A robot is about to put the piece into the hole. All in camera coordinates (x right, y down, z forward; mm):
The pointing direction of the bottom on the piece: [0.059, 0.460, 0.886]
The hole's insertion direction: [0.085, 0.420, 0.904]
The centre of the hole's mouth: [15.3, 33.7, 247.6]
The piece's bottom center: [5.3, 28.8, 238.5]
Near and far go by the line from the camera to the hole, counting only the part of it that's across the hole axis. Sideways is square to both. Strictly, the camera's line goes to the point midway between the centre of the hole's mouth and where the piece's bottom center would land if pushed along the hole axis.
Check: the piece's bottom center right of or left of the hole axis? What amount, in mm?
Left, 9.0 mm
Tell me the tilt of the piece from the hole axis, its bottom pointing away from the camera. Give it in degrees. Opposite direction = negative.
-2
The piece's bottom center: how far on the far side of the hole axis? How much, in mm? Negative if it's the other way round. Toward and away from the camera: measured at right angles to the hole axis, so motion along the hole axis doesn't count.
1.8
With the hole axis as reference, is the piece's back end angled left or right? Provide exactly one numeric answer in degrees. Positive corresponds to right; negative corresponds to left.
2
